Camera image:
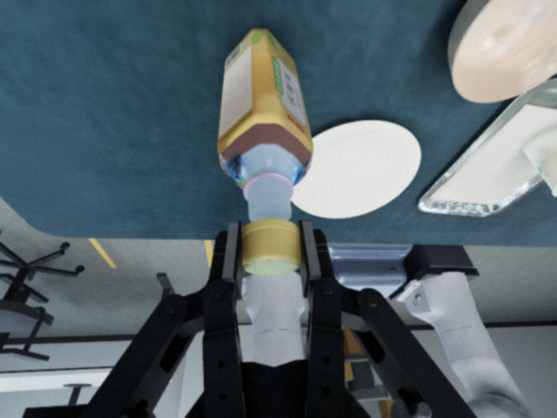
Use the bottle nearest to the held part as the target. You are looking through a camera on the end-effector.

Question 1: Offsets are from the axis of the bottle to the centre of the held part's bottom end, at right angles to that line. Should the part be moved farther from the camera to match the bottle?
Yes

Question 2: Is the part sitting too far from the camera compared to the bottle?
No

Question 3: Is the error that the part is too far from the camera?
No

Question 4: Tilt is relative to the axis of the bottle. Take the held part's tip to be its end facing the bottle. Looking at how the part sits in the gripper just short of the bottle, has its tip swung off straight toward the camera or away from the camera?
Its tip has swung 8° toward the camera.

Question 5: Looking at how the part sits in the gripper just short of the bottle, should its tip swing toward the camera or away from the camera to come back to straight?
Its tip should swing 8° away from the camera.

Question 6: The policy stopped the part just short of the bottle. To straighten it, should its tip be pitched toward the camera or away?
Its tip should be pitched away from the camera.
